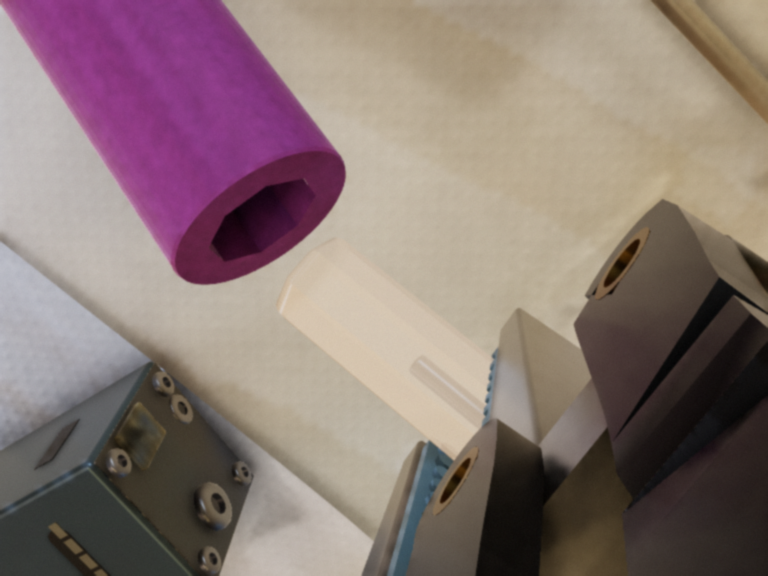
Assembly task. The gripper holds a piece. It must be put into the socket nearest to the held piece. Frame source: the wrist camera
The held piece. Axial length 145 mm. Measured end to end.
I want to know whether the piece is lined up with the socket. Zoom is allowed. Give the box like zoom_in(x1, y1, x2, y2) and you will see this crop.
zoom_in(160, 100, 570, 510)
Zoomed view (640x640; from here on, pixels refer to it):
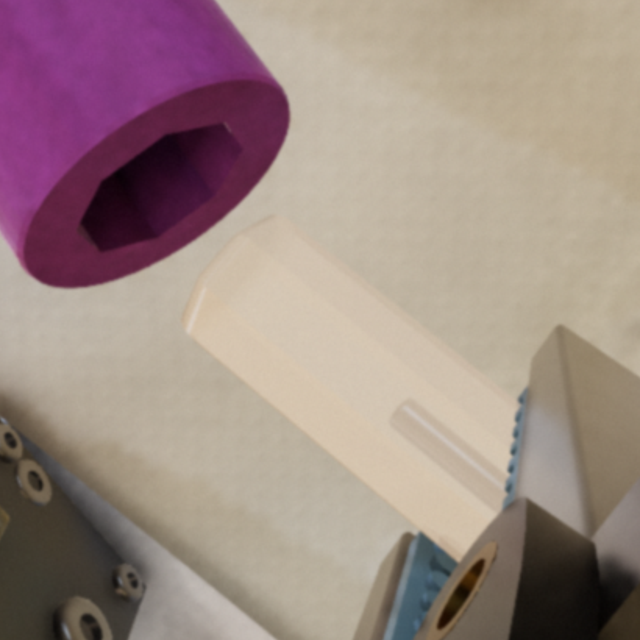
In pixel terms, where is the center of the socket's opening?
[161, 189]
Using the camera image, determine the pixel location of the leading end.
[228, 271]
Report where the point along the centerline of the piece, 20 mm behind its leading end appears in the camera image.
[382, 396]
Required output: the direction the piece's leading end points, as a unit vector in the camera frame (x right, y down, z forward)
[-0.75, -0.60, 0.25]
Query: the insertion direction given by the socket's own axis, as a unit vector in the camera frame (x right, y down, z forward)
[-0.57, -0.77, 0.31]
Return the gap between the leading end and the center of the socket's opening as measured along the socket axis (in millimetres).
6.6
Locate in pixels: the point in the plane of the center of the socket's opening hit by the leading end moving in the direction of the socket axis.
[193, 221]
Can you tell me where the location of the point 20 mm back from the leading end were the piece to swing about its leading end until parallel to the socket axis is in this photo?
[342, 431]
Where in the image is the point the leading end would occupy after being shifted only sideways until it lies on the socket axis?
[199, 242]
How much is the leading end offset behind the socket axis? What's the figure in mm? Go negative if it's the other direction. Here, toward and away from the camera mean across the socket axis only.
10.4
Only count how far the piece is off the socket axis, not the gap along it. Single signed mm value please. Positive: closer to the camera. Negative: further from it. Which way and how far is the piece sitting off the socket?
-10.4
